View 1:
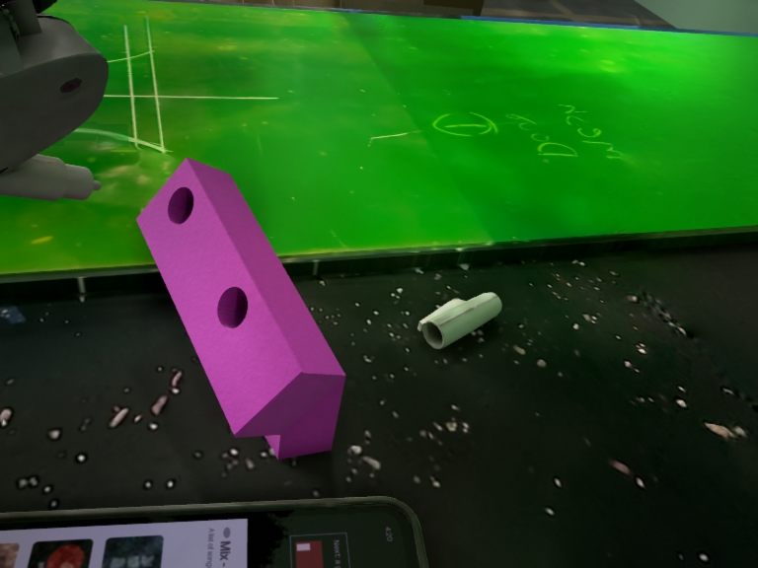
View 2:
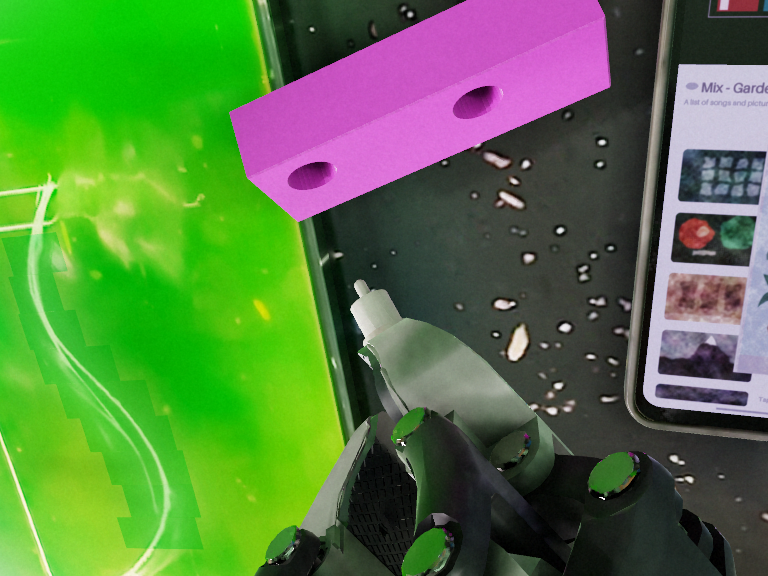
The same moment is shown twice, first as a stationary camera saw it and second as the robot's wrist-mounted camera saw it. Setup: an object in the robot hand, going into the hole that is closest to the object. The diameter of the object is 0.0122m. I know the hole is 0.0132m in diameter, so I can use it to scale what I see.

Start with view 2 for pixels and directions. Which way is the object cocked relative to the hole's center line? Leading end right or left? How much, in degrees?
left, 10 degrees
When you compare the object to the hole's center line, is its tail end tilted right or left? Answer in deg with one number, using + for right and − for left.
10
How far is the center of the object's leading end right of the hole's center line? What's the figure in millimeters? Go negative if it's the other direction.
3.1
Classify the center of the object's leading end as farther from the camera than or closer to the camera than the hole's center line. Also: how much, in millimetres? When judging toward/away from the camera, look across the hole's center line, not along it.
closer, 1.0 mm
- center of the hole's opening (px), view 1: [180, 205]
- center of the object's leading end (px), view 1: [100, 186]
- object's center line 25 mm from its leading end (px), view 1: [20, 174]
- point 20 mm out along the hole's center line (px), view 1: [130, 190]
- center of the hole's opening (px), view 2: [312, 176]
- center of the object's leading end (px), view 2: [357, 280]
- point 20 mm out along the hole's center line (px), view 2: [332, 243]
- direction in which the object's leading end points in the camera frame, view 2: [-0.45, -0.82, 0.35]
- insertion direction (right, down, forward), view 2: [-0.29, -0.89, 0.35]
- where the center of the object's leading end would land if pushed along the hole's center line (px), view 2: [323, 170]
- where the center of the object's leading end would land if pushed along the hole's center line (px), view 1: [184, 211]
